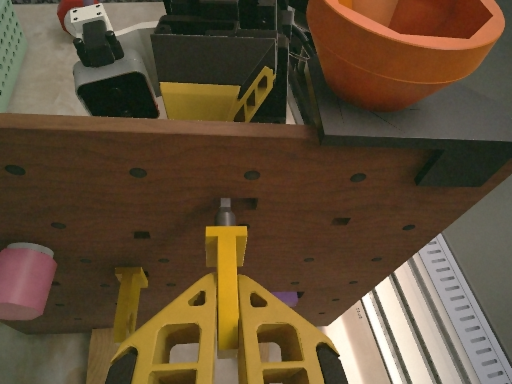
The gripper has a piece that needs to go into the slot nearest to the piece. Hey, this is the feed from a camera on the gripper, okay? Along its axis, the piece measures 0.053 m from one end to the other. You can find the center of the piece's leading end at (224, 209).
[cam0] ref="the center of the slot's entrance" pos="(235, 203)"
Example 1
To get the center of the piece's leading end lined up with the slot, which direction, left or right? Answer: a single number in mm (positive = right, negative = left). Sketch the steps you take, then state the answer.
Leading end at (224, 209), slot at (235, 203)
Gap along the axis ≈ 4.6 mm
Pushed straight in, it lands at (224, 199)
Its miss has a component of 10.6 px left
Scale that way ≈ 2.49 px/mm
Offset = 10.6 / 2.49 = 4.3 mm
So: 4.3
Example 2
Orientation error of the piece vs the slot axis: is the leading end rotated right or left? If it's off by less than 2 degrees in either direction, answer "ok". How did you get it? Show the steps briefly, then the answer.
Leading end at (224, 209)
50 mm back along its center line: (227, 344)
If it were straight, that would be at (224, 346)
The difference has a component of 2.9 px right
At about 3.23 px/mm, that's 2.9 / 3.23 = 0.9 mm
Its rear end leans asin(0.9 / 50) = 1° that way, so its leading end points left
So: ok
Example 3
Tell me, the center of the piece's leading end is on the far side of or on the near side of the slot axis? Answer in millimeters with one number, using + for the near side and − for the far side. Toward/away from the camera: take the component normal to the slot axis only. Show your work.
Leading end at (224, 209), slot at (235, 203)
Gap along the axis ≈ 4.6 mm
Pushed straight in, it lands at (224, 199)
Its miss has a component of 4.3 px to the near side
Scale that way ≈ 1.3 px/mm
Offset = 4.3 / 1.3 = 3.3 mm
So: 3.3
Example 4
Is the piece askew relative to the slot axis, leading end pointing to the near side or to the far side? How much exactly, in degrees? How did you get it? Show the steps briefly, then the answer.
Leading end at (224, 209)
50 mm back along its center line: (227, 344)
If it were straight, that would be at (224, 346)
The difference has a component of 1.9 px to the near side
At about 0.58 px/mm, that's 1.9 / 0.58 = 3.3 mm
Its rear end leans asin(3.3 / 50) = 4° that way, so its leading end points to the far side
So: 4 degrees to the far side
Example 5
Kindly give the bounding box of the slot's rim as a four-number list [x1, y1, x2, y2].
[213, 197, 258, 209]
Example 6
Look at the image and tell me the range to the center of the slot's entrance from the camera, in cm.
14.4 cm
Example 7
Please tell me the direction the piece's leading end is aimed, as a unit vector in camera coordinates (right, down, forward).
[-0.07, -0.80, 0.60]
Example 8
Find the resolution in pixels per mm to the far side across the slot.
1.3
